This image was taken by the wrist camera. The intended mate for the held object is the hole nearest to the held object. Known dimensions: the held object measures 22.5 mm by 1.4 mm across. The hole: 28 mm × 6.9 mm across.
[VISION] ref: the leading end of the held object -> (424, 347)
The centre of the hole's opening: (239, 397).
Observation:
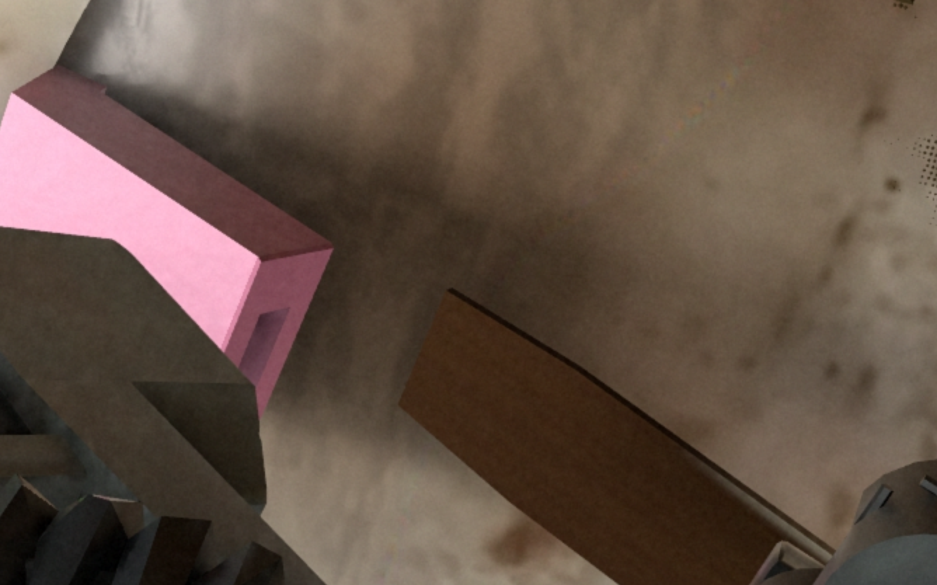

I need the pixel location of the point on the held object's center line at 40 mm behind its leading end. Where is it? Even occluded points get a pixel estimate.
(669, 528)
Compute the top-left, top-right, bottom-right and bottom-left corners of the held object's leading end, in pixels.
(446, 289), (452, 286), (403, 402), (397, 405)
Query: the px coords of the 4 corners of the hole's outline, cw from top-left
(260, 314), (290, 306), (219, 475), (188, 487)
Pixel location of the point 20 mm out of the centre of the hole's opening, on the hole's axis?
(354, 478)
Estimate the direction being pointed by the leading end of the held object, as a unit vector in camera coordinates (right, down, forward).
[-0.79, -0.57, 0.22]
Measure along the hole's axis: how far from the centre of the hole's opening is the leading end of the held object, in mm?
20 mm
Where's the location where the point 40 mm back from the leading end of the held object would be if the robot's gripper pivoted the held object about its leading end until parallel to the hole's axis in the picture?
(678, 516)
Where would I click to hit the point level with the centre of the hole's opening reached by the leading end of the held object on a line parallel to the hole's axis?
(307, 270)
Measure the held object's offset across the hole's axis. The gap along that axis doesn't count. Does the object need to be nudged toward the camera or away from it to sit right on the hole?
Away from it
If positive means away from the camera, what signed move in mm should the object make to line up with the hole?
+6 mm
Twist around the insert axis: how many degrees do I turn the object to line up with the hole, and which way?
10°, clockwise
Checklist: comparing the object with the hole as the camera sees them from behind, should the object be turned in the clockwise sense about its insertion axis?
Yes
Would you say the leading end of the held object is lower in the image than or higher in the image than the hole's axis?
Higher
